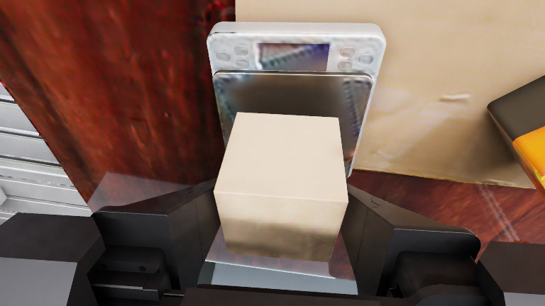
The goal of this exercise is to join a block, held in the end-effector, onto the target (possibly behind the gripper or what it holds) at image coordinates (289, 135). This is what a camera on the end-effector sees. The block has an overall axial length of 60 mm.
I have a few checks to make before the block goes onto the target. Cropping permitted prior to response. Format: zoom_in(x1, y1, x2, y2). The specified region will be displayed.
zoom_in(140, 0, 420, 280)
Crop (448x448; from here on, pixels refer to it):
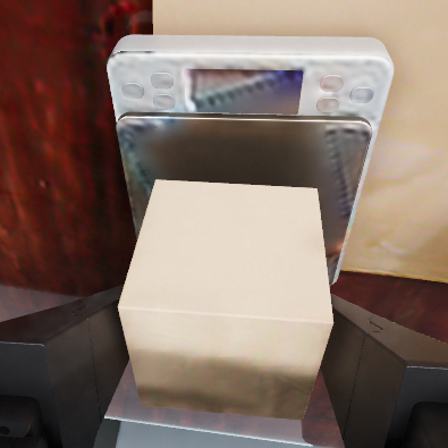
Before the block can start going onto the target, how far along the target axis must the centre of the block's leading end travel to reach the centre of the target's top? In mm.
23.6 mm
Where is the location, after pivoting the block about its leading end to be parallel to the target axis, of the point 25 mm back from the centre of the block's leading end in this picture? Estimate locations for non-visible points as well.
(230, 288)
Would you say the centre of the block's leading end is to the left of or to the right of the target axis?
Left
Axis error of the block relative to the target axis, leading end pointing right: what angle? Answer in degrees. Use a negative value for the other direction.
+1
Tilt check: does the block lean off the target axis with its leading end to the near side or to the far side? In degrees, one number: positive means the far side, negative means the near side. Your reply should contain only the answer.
0
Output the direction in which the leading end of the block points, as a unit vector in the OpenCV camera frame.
[0.09, -0.70, 0.71]
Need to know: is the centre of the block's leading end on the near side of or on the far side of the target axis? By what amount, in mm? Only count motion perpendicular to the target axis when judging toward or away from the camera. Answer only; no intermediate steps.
7.2 mm to the near side
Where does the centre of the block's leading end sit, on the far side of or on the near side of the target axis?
Near side
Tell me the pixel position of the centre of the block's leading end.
(232, 241)
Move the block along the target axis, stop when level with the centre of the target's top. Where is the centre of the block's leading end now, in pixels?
(234, 204)
